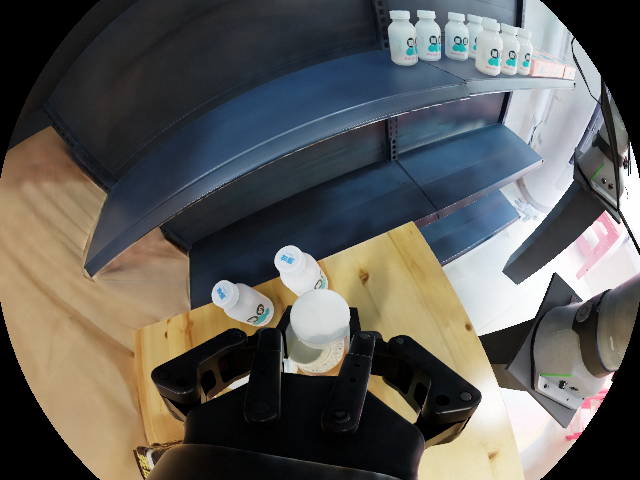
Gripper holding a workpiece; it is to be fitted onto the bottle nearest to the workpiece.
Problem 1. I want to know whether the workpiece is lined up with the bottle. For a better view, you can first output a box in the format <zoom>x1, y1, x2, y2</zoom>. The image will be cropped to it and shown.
<zoom>260, 260, 390, 390</zoom>
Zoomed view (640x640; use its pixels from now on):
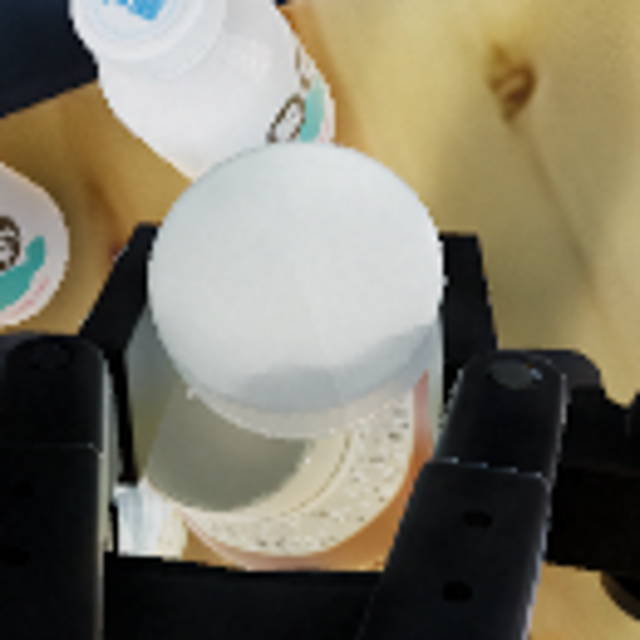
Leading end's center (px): (303, 306)
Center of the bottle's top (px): (217, 412)
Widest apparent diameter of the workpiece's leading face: 277 px
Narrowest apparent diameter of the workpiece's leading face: 256 px
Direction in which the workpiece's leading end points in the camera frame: [0.08, 0.63, 0.77]
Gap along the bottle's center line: 10 mm
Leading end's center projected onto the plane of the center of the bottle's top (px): (318, 316)
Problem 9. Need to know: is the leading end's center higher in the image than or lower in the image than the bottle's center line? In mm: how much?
Higher, 19 mm
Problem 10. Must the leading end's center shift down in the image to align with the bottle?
Yes
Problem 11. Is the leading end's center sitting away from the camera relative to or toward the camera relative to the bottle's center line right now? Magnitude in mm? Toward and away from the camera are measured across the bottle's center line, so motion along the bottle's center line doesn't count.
Toward, 9 mm
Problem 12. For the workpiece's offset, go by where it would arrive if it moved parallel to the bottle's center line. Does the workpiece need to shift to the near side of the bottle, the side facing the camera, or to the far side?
far
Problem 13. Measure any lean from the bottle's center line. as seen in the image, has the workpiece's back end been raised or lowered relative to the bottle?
it's been raised.
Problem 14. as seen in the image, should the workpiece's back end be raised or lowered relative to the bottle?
it should be lowered.
